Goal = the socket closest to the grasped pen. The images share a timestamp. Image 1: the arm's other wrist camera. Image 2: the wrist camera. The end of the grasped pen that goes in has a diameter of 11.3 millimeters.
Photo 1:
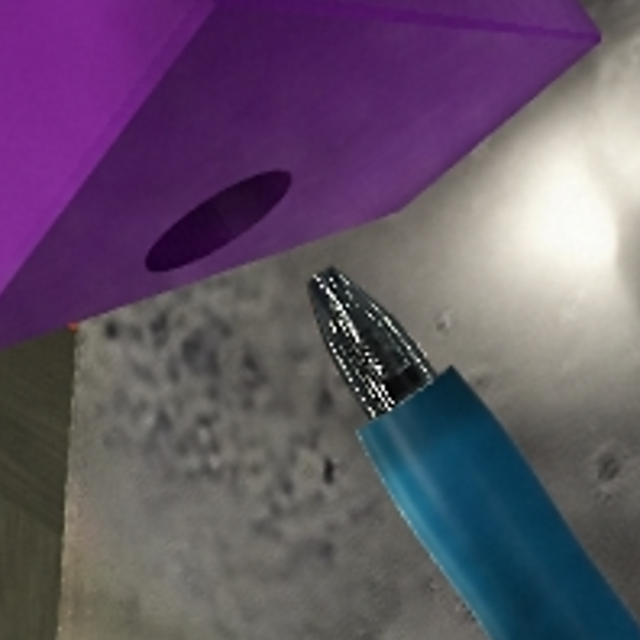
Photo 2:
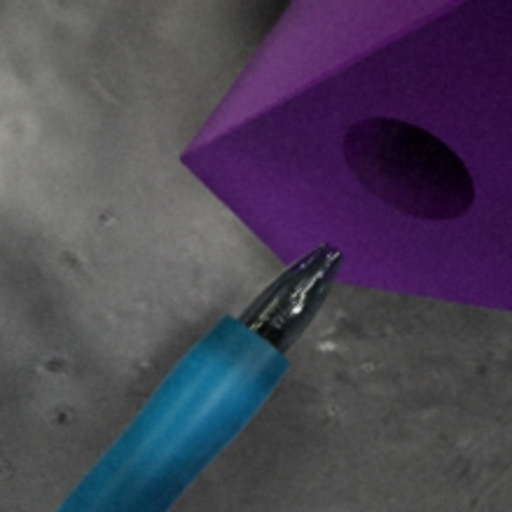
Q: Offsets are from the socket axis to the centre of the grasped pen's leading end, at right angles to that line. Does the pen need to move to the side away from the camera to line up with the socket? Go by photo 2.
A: No
